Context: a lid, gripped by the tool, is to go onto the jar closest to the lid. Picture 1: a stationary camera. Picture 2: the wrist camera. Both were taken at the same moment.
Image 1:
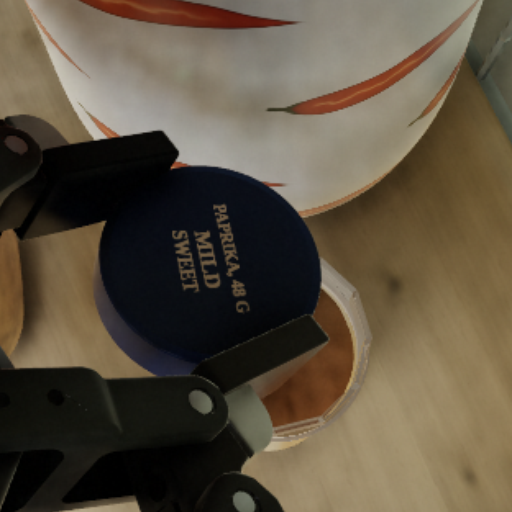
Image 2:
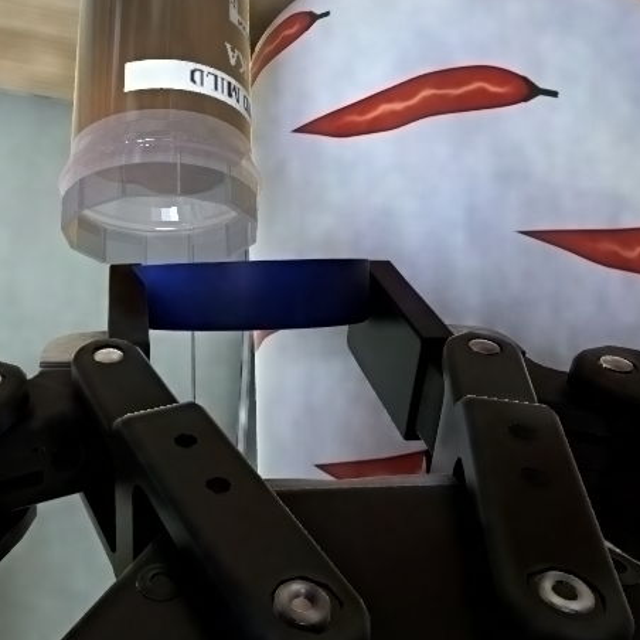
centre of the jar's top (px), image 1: (274, 337)
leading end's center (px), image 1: (200, 285)
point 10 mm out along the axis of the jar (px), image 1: (274, 329)
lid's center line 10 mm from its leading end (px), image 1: (208, 264)
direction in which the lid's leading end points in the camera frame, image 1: [-0.11, 0.46, 0.88]
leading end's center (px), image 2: (247, 262)
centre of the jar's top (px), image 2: (159, 236)
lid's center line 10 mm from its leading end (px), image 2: (248, 309)
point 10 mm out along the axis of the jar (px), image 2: (159, 277)
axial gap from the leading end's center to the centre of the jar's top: 8.7 mm
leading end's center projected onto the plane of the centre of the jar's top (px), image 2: (246, 225)
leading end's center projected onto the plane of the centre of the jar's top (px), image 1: (202, 293)
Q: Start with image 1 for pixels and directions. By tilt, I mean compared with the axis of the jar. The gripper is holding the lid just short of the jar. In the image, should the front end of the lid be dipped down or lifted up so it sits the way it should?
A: up
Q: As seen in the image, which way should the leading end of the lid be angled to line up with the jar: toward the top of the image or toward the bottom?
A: top
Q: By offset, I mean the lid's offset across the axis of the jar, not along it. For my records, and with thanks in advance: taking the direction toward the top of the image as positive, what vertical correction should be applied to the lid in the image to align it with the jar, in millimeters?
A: -11.0 mm
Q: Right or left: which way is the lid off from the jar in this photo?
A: It's off to the left.
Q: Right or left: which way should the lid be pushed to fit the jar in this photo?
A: It should be pushed to the right.
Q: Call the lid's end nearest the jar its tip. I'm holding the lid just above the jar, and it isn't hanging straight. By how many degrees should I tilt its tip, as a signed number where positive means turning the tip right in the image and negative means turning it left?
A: 14°
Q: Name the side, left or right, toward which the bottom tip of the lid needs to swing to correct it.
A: right
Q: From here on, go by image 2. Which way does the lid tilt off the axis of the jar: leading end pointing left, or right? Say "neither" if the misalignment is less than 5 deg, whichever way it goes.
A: neither
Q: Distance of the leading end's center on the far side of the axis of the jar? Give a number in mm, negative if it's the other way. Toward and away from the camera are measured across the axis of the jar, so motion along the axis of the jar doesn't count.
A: -4.9
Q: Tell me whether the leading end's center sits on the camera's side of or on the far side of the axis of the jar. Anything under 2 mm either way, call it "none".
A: camera's side
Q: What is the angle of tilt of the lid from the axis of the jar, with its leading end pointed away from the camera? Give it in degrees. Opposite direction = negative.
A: -20
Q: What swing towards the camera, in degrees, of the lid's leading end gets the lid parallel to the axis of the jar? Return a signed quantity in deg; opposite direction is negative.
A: -20
